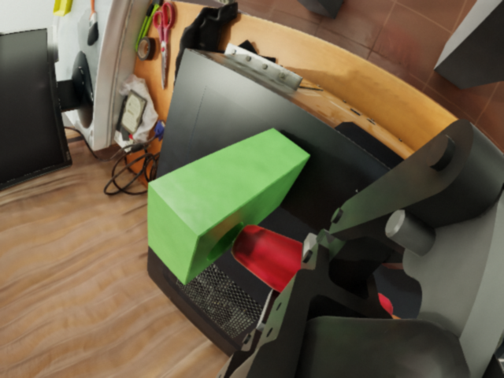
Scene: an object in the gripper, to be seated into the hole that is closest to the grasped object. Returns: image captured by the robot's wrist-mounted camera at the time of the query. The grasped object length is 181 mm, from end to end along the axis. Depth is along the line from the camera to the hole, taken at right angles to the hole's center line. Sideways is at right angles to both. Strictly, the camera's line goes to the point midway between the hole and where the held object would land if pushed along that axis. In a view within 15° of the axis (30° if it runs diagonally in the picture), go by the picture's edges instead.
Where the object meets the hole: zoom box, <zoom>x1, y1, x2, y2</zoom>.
<zoom>180, 160, 300, 280</zoom>
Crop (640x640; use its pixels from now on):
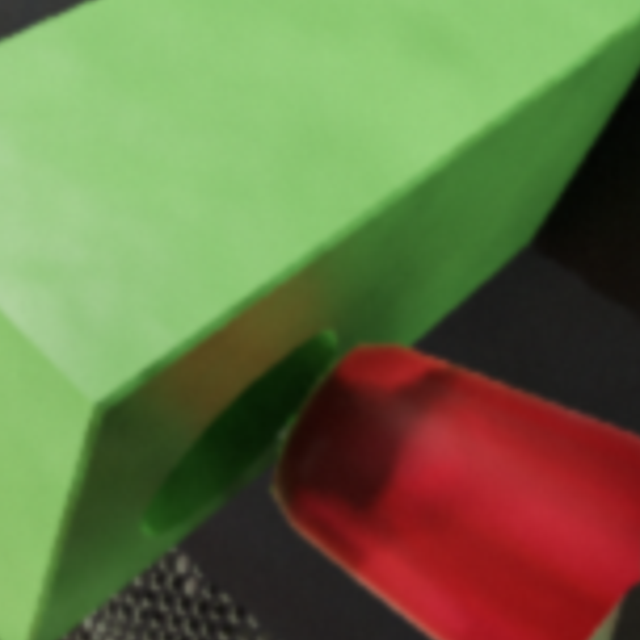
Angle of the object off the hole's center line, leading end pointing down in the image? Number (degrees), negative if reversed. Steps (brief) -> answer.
Leading end at [302, 410]
30 mm back along its center line: [564, 560]
If it were straight, that would be at [530, 611]
The difference has a component of 62.4 px up in the image
At about 10.2 px/mm, that's 62.4 / 10.2 = 6.1 mm
Its back end leans asin(6.1 / 30) = 12° that way, so its leading end points down in the image
Final answer: 12
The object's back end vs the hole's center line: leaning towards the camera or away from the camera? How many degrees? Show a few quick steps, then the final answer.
If it were straight, the object would be seen about 79° from end-on
It's seen about 85° from end-on
Its back end leans 85 - 79 = 6° away from the camera, so its leading end points towards the camera
Final answer: 6 degrees away
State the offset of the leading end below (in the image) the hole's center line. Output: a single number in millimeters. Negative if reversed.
-6.0
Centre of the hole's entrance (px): [242, 436]
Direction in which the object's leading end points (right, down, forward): [-0.86, -0.49, 0.13]
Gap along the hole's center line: 2.9 mm
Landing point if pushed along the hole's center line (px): [281, 391]
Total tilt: 13 degrees
